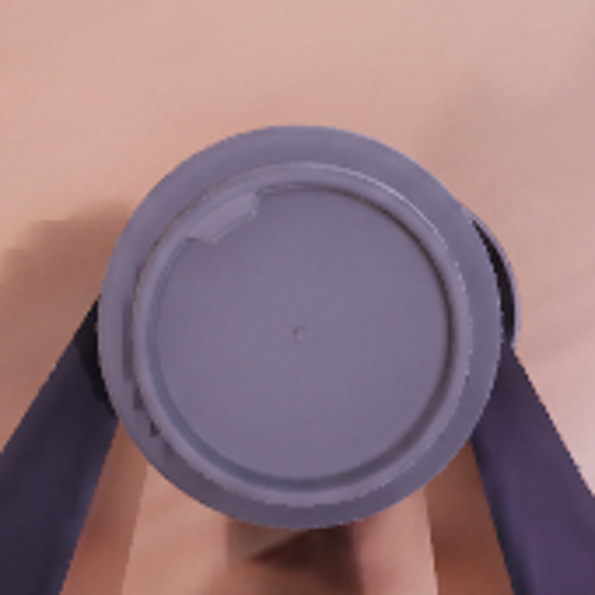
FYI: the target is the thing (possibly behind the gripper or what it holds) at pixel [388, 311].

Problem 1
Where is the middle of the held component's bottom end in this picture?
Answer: [299, 324]
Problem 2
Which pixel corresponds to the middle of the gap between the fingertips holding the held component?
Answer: [295, 250]
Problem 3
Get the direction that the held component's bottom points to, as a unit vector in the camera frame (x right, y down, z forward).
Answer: [-0.03, -0.03, 1.00]
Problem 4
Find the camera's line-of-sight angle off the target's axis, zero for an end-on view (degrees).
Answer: 6°
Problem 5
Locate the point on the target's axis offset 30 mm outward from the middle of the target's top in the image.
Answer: [407, 283]
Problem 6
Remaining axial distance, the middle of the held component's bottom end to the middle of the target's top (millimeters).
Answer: Unclear from nearly end-on: about 28 to 46 mm. A look from the side would settle it.
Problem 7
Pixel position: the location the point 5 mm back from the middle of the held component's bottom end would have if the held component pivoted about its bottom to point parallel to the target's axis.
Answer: [299, 319]
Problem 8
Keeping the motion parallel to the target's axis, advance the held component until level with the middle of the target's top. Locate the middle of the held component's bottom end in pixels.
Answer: [298, 349]
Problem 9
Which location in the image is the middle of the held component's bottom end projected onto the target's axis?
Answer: [412, 277]
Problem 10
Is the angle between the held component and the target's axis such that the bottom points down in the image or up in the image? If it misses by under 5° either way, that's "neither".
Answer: up
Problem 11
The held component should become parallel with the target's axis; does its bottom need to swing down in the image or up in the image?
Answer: down
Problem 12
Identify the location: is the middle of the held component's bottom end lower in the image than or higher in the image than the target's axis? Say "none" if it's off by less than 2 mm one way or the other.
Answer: lower
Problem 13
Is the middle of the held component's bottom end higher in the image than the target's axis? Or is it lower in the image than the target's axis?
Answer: lower
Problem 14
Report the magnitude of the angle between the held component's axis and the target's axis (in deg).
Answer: 13°
